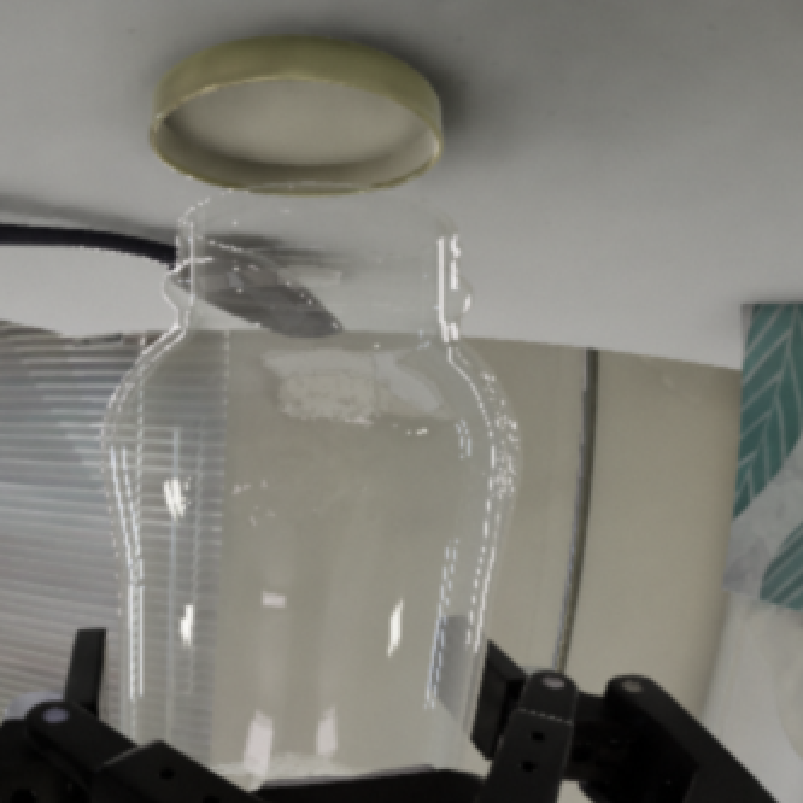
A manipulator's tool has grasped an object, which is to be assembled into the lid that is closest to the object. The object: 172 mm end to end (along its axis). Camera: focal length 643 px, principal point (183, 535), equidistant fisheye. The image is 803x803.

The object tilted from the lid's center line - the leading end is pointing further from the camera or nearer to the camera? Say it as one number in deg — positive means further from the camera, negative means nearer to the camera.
-1
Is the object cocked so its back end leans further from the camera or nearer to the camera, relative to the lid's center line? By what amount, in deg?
further, 1 deg
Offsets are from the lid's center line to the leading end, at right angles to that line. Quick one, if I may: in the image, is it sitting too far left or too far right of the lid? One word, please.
right
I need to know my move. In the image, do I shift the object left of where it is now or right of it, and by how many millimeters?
Left of it, 4.7 mm
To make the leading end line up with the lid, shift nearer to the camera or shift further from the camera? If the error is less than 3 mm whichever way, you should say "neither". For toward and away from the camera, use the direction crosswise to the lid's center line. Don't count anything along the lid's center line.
further
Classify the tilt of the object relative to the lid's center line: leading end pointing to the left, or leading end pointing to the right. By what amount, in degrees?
left, 1 deg
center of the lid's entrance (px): (296, 148)
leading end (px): (318, 227)
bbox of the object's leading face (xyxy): [178, 179, 457, 259]
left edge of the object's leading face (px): (180, 227)
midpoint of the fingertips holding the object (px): (269, 634)
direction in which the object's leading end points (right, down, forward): [0.02, -0.98, -0.19]
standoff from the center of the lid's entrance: 21.1 mm
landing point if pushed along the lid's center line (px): (317, 139)
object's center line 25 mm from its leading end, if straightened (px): (316, 341)
